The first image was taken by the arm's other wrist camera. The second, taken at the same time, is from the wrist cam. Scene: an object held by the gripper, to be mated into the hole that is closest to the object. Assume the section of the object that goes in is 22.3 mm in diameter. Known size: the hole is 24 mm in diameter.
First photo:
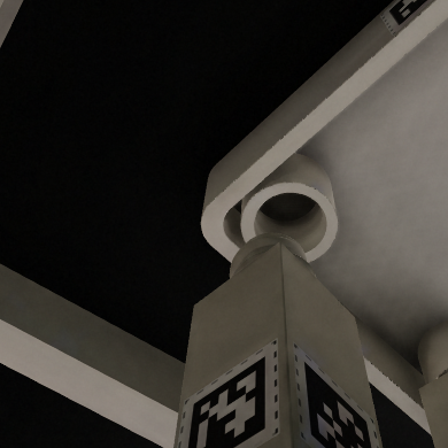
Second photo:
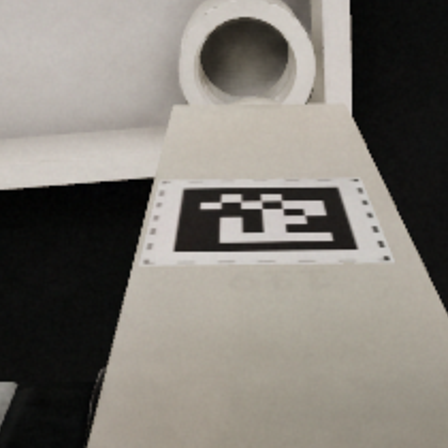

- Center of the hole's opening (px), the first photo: [290, 225]
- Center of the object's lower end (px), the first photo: [271, 261]
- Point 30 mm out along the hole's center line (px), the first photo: [293, 274]
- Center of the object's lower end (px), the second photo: [255, 143]
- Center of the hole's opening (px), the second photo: [245, 69]
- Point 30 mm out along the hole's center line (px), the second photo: [251, 98]
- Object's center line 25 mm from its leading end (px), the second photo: [259, 184]
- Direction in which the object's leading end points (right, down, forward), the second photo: [0.00, -0.41, 0.91]
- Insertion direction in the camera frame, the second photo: [-0.03, -0.40, 0.92]
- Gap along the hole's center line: 33 mm
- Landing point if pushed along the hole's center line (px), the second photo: [248, 106]
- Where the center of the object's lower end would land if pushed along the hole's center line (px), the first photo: [271, 209]
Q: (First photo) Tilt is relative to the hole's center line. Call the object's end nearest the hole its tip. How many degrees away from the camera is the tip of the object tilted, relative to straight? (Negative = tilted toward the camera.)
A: 1.7°
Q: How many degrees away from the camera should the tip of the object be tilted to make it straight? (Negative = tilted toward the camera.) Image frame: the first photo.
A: -1.7°
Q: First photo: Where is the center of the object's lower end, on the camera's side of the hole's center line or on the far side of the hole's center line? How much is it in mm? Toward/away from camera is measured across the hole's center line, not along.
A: 6 mm to the camera's side
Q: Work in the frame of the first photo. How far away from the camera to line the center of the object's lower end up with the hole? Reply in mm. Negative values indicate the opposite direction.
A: 6
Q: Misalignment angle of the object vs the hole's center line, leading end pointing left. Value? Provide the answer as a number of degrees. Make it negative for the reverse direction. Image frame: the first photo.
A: 0.6
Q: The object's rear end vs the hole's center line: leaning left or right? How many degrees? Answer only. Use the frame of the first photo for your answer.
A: 0.6 degrees right
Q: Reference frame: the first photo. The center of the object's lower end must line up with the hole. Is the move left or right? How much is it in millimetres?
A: 6 mm right
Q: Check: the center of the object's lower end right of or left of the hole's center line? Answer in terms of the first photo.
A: Left
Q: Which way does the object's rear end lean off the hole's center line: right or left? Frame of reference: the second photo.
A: Left
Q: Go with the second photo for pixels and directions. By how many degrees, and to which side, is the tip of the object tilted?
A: 1.5° to the right
